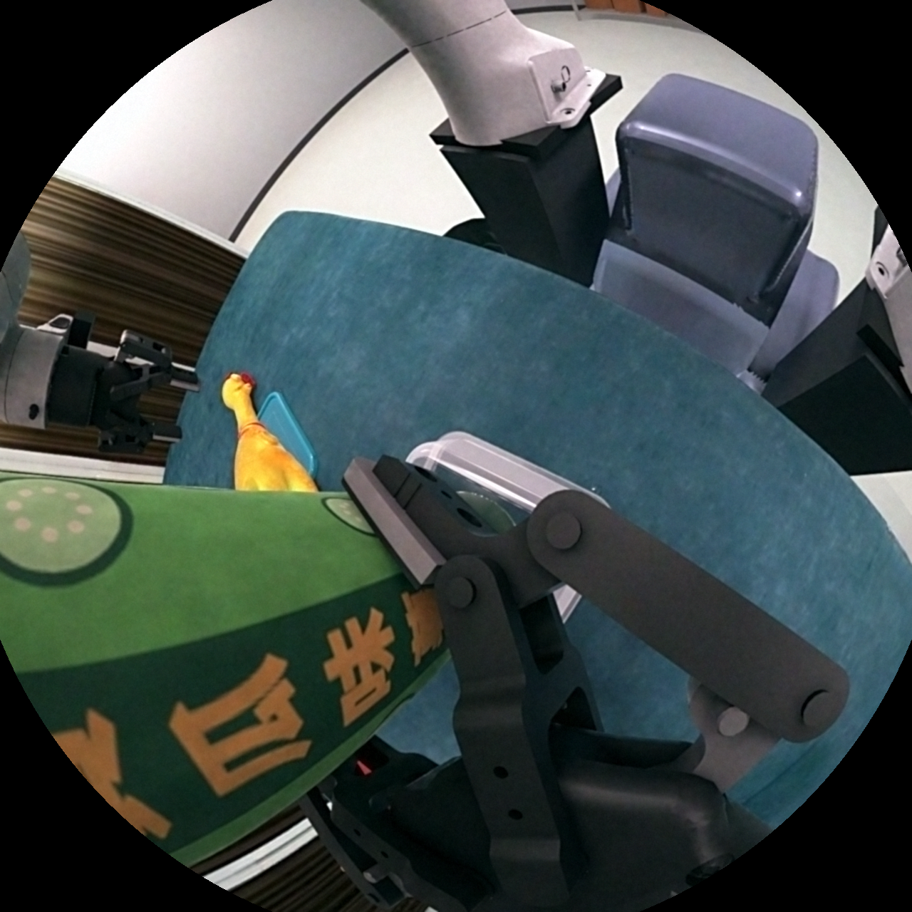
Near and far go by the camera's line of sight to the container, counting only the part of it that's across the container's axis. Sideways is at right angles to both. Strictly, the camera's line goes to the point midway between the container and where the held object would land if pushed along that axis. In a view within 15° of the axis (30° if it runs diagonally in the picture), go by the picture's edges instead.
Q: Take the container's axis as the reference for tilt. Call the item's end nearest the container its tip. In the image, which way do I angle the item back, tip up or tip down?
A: Tip down
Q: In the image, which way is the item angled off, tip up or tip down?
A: Tip up
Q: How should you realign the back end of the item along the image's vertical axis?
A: Tilt it up
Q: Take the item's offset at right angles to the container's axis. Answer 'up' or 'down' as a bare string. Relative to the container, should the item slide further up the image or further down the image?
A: up
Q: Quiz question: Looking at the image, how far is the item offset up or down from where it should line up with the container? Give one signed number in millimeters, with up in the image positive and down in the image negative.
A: -1.5 mm
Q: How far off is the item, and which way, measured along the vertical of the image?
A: 1.5 mm toward the bottom
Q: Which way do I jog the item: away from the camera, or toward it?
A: away
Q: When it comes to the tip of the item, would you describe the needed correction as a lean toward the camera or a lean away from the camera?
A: Toward
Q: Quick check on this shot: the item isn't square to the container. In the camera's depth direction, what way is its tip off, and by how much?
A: Away from the camera, 5°
